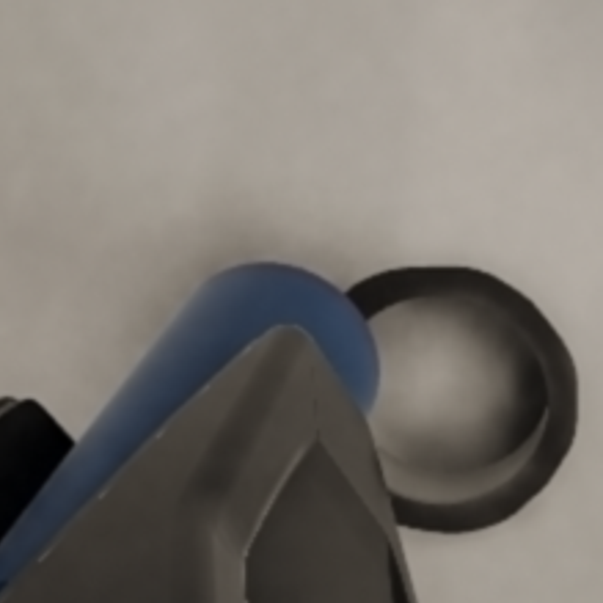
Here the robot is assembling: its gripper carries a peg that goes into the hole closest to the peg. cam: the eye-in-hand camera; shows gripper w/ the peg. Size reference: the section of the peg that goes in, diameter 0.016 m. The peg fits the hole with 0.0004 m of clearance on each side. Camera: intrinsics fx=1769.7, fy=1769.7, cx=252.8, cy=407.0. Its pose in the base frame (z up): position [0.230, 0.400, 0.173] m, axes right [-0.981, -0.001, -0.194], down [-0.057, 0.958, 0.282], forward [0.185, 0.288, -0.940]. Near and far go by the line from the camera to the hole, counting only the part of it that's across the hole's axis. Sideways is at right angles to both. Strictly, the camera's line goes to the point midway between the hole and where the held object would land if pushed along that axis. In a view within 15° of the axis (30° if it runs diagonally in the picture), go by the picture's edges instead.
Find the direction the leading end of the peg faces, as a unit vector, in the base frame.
[-0.03, -0.10, -0.99]
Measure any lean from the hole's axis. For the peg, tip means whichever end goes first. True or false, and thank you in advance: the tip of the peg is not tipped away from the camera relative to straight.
True
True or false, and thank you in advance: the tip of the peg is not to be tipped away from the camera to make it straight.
False
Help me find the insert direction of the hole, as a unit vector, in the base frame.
[0.00, 0.00, -1.00]
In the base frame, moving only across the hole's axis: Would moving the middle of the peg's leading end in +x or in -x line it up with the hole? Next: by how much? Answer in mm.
-x, 11 mm
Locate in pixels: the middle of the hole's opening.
(438,401)
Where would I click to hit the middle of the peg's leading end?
(273,364)
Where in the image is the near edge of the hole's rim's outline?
(488,307)
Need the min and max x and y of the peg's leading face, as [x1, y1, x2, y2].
[168, 260, 380, 462]
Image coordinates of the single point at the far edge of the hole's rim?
(390,492)
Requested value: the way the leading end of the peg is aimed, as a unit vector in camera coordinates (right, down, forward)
[0.22, -0.37, 0.90]
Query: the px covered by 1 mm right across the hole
12.7
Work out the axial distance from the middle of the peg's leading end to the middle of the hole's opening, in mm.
10 mm
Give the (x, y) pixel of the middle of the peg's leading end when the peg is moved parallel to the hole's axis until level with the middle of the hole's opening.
(297,330)
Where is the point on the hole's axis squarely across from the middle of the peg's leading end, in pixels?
(424,440)
